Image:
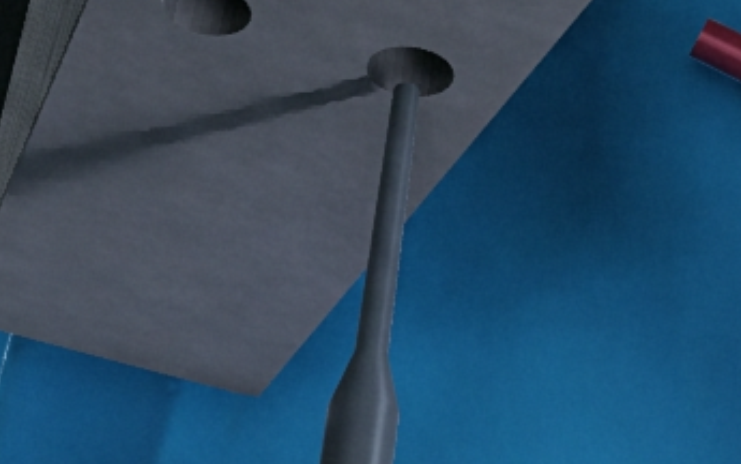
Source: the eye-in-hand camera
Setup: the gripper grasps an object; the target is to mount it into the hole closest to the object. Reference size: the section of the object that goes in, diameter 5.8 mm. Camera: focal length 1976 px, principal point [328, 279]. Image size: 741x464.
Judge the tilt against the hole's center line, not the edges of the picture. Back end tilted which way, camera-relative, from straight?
Toward the camera.
